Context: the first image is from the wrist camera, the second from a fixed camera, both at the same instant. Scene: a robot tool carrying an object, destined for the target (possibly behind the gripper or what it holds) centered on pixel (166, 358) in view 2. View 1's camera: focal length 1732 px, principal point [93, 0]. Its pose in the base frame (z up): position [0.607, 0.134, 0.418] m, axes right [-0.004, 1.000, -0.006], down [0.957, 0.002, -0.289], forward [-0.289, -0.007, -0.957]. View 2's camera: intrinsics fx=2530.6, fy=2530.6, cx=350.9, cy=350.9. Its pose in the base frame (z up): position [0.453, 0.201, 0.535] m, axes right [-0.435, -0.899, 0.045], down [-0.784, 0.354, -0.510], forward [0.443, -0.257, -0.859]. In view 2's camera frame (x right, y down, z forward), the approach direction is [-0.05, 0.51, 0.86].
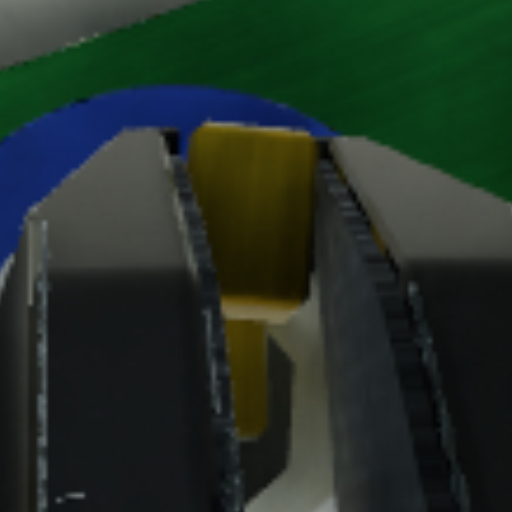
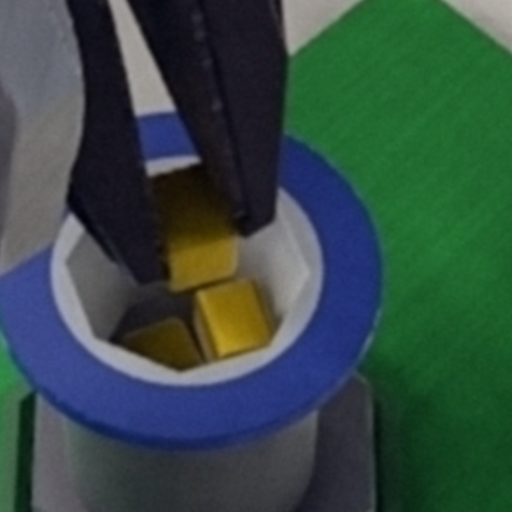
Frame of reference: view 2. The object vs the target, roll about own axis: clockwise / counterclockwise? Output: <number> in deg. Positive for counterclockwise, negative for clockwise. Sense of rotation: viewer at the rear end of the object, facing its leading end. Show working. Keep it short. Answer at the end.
Across its leading end, its midline runs from [151, 256] to [222, 236]
Matched to the target, that would run from [153, 259] to [221, 233]
So it's rolled about 6° clockwise
So: -6
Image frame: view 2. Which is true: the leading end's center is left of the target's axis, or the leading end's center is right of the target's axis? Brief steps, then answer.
Leading end at [187, 246], target at [166, 358]
Gap along the axis ≈ 31.9 mm
Pushed straight on, it lands at [190, 394]
Its miss has a component of 22.7 px right
Scale that way ≈ 8.48 px/mm
Offset = 22.7 / 8.48 = 2.7 mm
So: Right
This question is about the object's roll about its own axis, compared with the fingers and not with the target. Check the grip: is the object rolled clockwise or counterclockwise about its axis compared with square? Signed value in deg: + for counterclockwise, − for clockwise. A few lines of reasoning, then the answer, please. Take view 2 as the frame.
Across its leading end, its midline runs from [151, 256] to [222, 236]
Square in the fingers, that would run from [153, 260] to [221, 233]
So it's rolled about 7° clockwise
So: -7
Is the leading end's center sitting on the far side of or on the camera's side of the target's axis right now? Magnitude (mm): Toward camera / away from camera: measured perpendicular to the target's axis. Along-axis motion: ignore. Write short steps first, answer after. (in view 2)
Leading end at [187, 246], target at [166, 358]
Gap along the axis ≈ 31.9 mm
Pushed straight on, it lands at [190, 394]
Its miss has a component of 36.4 px towards the camera
Scale that way ≈ 7.32 px/mm
Offset = 36.4 / 7.32 = 5.0 mm
So: Camera's side, 5.0 mm
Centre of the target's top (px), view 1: [219, 366]
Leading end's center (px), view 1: [241, 234]
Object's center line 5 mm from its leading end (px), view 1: [247, 220]
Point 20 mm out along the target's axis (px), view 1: [238, 341]
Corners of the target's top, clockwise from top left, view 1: [169, 297], [268, 297], [271, 437], [170, 436]
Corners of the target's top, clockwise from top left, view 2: [116, 334], [178, 310], [217, 383], [153, 408]
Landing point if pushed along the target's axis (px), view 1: [211, 296]
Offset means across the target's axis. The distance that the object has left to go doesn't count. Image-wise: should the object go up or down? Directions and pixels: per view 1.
Down
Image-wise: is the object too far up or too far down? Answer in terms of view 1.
Too far up
